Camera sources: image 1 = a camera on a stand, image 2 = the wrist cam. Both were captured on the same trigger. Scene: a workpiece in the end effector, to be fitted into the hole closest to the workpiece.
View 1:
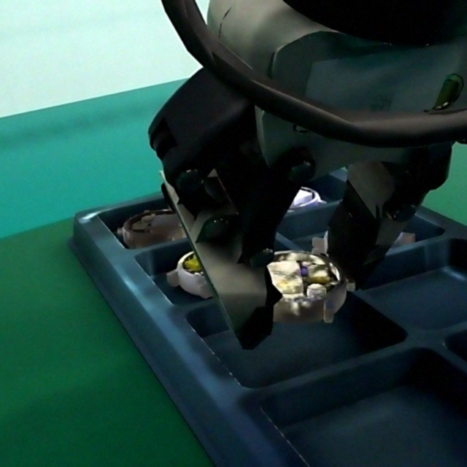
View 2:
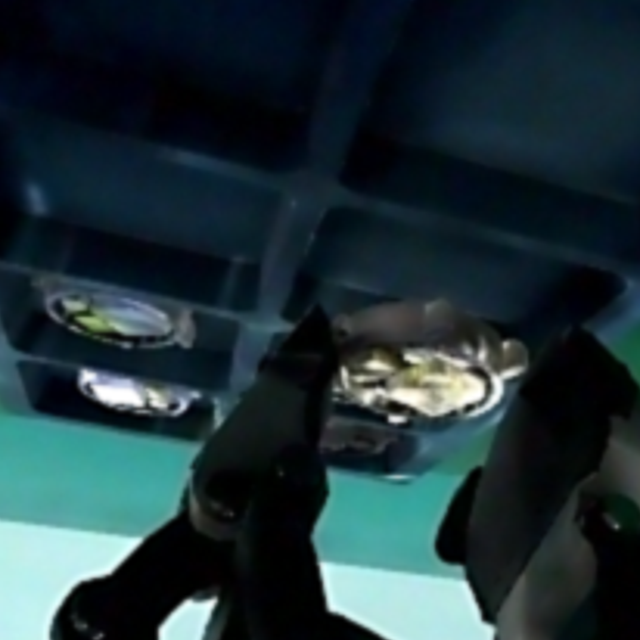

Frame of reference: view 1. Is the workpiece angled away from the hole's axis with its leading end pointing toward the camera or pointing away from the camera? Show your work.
Leading end at (293, 297)
10 mm back along its center line: (294, 273)
If it were straight, that would be at (292, 272)
The difference has a component of 1.1 px toward the camera
At about 1.21 px/mm, that's 1.1 / 1.21 = 0.9 mm
Its tail end leans asin(0.9 / 10) = 5° that way, so its leading end points away from the camera
Answer: Away

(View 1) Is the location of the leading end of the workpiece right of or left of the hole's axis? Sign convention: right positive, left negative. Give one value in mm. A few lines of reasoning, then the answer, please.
Leading end at (293, 297), hole at (290, 324)
Gap along the axis ≈ 9.7 mm
Pushed straight in, it lands at (295, 321)
Its miss has a component of 4.8 px right
Scale that way ≈ 2.76 px/mm
Offset = 4.8 / 2.76 = 1.7 mm
Answer: 1.7

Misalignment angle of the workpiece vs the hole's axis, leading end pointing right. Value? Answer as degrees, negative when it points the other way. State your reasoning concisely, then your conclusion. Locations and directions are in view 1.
Leading end at (293, 297)
10 mm back along its center line: (294, 273)
If it were straight, that would be at (292, 272)
The difference has a component of 2.1 px right
At about 2.83 px/mm, that's 2.1 / 2.83 = 0.7 mm
Its tail end leans asin(0.7 / 10) = 4° that way, so its leading end points left
Answer: -4

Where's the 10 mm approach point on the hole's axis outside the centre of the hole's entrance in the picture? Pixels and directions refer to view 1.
(288, 300)

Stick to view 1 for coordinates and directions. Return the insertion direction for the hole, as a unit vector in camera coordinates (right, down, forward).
[0.09, 0.92, 0.37]

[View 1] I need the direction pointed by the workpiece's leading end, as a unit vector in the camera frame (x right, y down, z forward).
[0.01, 0.89, 0.46]

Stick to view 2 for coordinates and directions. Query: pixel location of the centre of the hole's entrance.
(438, 302)

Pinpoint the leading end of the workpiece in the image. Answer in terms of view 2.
(421, 342)

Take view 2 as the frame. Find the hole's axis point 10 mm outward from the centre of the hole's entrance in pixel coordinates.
(433, 345)

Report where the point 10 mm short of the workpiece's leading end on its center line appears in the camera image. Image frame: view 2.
(416, 385)

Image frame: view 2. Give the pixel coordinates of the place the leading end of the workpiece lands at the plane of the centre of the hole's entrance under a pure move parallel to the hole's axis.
(426, 301)

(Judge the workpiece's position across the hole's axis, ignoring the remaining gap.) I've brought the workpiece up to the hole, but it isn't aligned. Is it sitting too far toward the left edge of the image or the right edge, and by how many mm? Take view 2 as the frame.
The left edge, 2.7 mm

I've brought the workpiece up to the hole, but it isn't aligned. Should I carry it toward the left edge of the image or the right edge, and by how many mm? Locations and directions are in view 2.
The right edge, 2.7 mm
